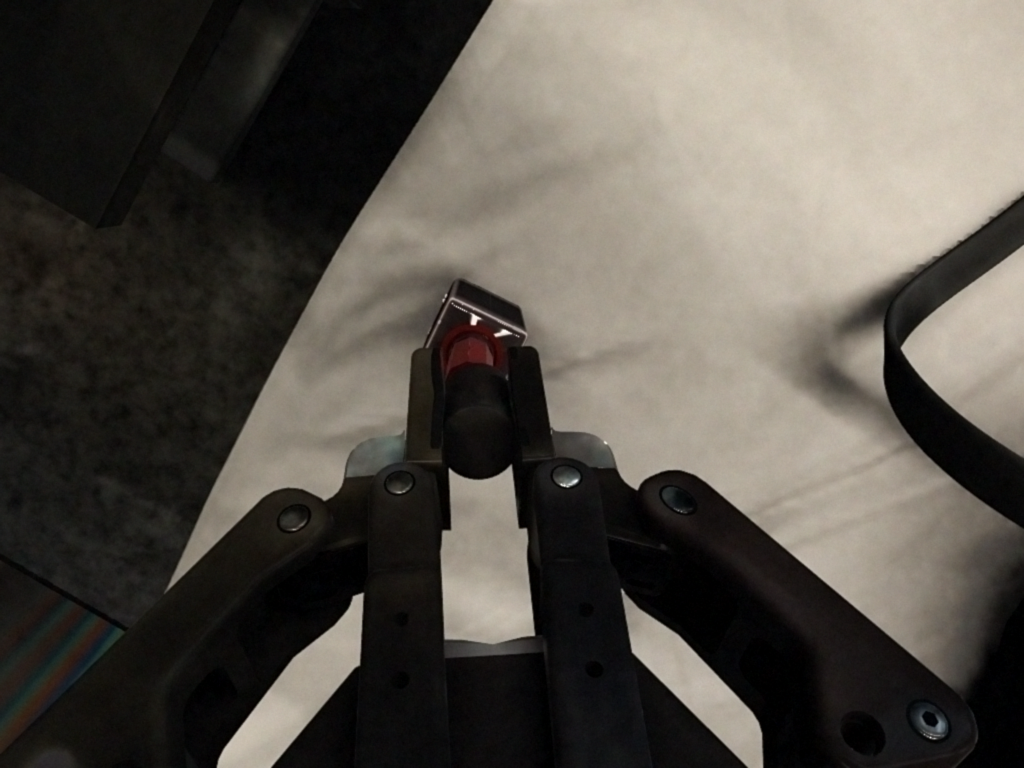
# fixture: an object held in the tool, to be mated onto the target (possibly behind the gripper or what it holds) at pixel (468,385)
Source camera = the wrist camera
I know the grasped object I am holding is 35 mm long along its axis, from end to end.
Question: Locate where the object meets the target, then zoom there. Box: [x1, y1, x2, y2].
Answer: [420, 340, 560, 480]
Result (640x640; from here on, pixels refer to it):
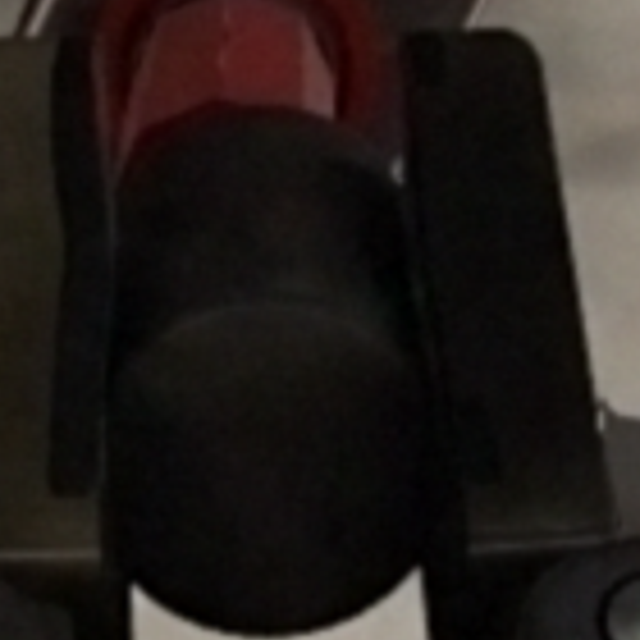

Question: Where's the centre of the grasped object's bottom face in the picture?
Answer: (263, 249)

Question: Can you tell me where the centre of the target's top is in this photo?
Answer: (220, 208)

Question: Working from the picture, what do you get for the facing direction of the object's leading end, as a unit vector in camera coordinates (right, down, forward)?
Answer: [-0.05, -0.27, 0.96]

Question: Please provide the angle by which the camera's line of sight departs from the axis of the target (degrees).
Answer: 17

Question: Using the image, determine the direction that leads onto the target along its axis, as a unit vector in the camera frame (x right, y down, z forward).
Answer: [-0.04, -0.28, 0.96]

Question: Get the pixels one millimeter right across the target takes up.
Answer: 18.0

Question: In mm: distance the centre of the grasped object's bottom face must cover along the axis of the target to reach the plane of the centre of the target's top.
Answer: 1.7 mm

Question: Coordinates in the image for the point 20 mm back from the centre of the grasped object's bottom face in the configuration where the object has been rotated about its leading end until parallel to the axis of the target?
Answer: (262, 369)

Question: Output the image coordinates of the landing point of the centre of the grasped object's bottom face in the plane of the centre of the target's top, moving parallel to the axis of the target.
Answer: (263, 240)

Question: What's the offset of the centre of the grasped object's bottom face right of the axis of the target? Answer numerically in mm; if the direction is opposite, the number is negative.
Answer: 2.4

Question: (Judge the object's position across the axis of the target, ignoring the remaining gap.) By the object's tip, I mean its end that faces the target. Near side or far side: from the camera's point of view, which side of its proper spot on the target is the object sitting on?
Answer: Far side

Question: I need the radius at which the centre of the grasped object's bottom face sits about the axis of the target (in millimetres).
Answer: 3.0
